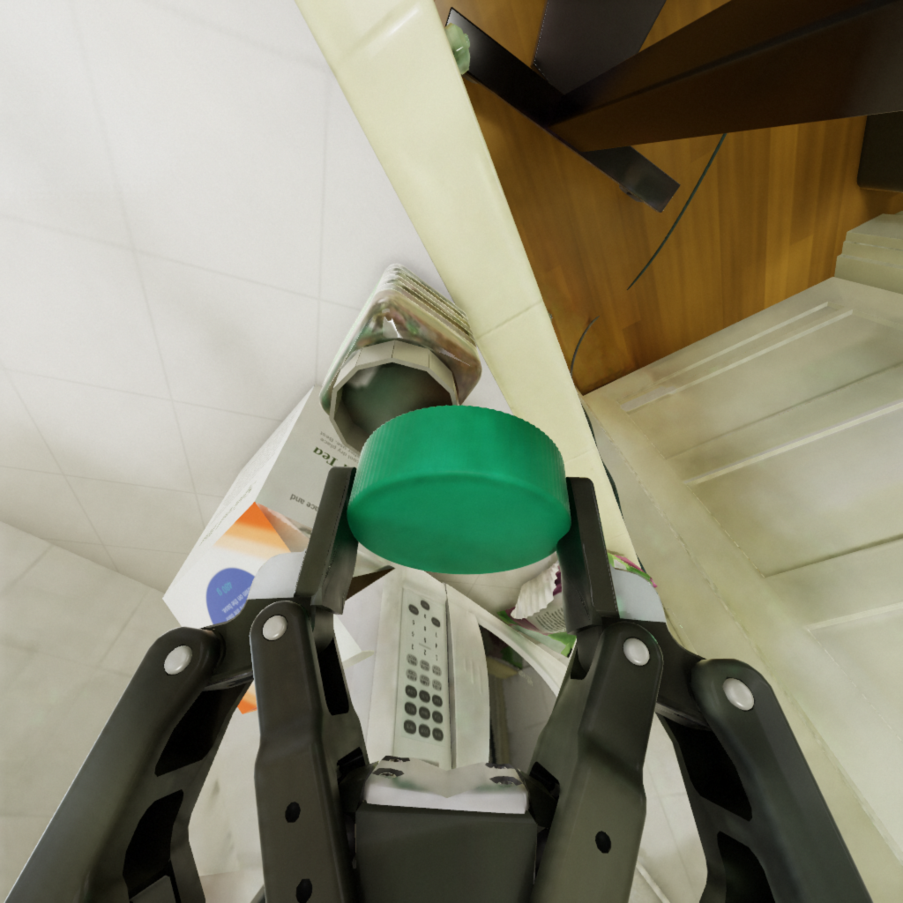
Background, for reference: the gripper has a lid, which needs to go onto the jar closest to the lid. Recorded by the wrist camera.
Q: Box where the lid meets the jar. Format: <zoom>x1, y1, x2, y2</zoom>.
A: <zoom>300, 210, 670, 580</zoom>
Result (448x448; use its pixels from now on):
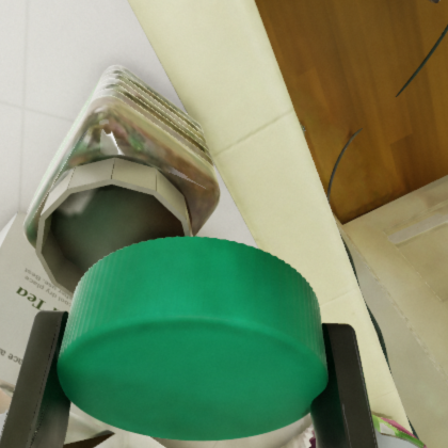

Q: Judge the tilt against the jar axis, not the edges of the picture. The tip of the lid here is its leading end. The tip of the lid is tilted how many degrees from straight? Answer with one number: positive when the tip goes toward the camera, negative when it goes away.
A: +12°

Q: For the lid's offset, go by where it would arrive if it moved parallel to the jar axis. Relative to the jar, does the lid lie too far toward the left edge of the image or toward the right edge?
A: It lies too far toward the right edge.

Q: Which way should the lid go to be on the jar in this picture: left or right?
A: left

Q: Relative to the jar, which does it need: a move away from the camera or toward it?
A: away

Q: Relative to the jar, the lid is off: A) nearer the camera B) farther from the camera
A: A

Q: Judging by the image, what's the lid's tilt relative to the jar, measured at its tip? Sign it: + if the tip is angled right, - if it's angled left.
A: 6°
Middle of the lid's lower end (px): (194, 323)
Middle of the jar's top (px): (116, 253)
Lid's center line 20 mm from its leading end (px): (191, 389)
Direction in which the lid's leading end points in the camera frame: [0.06, -0.78, 0.63]
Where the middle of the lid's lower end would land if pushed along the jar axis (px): (184, 230)
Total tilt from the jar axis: 14°
